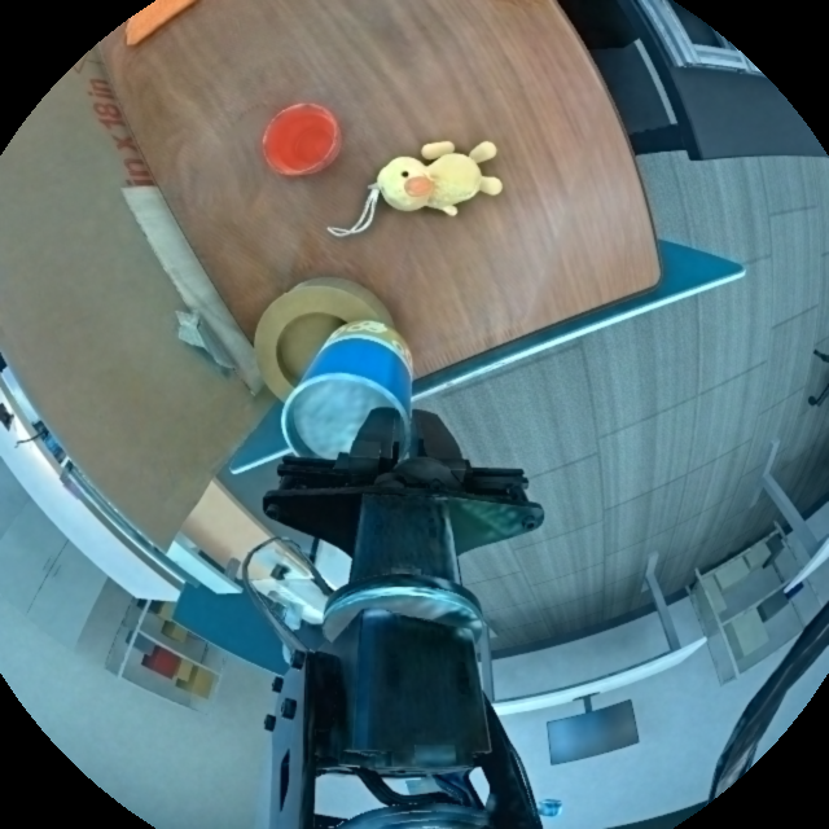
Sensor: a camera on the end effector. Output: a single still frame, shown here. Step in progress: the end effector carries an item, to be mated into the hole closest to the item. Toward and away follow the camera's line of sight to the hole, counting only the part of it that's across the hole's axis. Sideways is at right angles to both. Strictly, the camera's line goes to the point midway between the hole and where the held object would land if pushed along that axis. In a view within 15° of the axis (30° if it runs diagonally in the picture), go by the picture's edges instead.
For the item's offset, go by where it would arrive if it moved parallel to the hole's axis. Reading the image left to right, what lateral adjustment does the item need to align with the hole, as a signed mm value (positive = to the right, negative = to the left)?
-30.4 mm
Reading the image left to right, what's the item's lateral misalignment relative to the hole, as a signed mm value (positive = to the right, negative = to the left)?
+30.4 mm
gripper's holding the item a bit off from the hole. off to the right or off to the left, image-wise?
to the right
